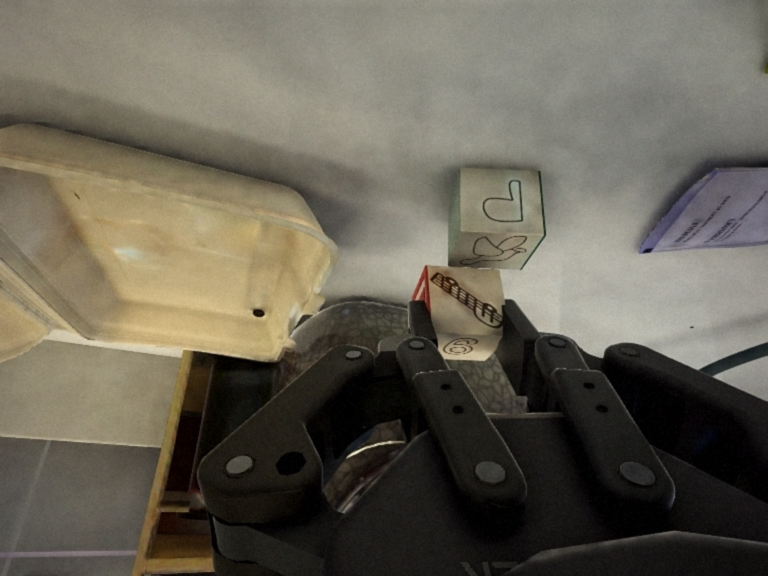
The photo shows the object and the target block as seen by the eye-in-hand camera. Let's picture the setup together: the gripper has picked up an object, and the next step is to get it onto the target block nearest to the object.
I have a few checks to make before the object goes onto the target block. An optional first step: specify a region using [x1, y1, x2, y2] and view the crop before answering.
[340, 170, 630, 460]
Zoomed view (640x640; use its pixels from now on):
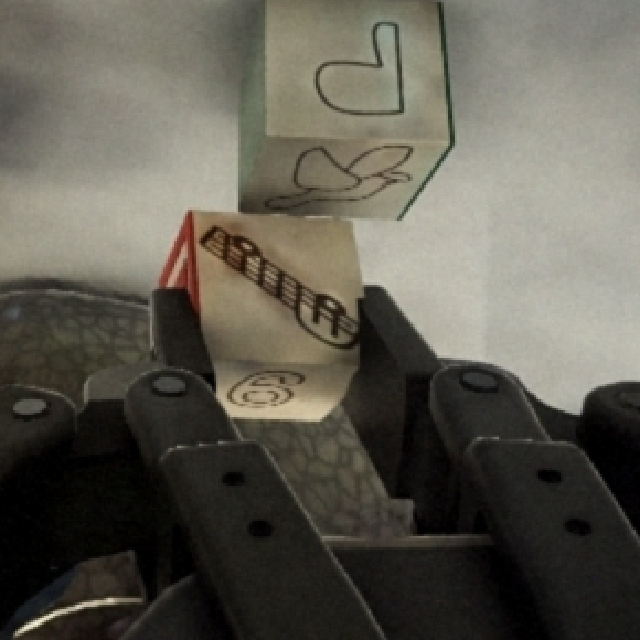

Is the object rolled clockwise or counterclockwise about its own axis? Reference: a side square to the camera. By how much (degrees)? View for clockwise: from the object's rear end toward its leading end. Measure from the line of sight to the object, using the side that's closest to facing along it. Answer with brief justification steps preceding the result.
Across its leading end, its midline runs from [171, 247] to [326, 256]
Square to the camera, that would run from [171, 258] to [331, 244]
So it's rolled about 17° clockwise
So: 17° clockwise

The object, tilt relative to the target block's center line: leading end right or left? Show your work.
Leading end at [250, 251]
20 mm back along its center line: [258, 347]
If it were straight, that would be at [251, 350]
The difference has a component of 7.7 px right
At about 5.47 px/mm, that's 7.7 / 5.47 = 1.4 mm
Its rear end leans asin(1.4 / 20) = 4° that way, so its leading end points left
So: Left

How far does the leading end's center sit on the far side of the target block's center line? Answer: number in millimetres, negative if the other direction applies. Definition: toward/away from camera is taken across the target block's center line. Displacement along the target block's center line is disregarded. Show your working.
Leading end at [250, 251], target block at [337, 181]
Gap along the axis ≈ 6.1 mm
Pushed straight on, it lands at [249, 223]
Its miss has a component of 37.4 px to the far side
Scale that way ≈ 2.39 px/mm
Offset = 37.4 / 2.39 = 15.6 mm
So: 15.6

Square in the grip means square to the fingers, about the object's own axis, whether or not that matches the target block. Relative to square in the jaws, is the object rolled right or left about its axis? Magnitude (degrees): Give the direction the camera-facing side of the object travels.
7° right

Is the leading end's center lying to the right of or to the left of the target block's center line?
Left

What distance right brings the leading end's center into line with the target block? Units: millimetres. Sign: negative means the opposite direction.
16.4

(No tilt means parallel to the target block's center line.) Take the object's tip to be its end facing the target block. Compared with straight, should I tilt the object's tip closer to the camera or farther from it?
Closer to the camera.

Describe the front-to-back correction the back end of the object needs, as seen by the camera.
Leaning away from the camera

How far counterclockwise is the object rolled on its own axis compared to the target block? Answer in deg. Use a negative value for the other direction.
-6

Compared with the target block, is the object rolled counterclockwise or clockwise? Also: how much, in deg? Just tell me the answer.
6° clockwise

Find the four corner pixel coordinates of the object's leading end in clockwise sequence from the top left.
[187, 208], [353, 218], [303, 289], [158, 281]

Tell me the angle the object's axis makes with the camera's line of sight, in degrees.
62

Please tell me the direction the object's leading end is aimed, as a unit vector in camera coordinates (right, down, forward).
[0.00, -0.88, 0.47]
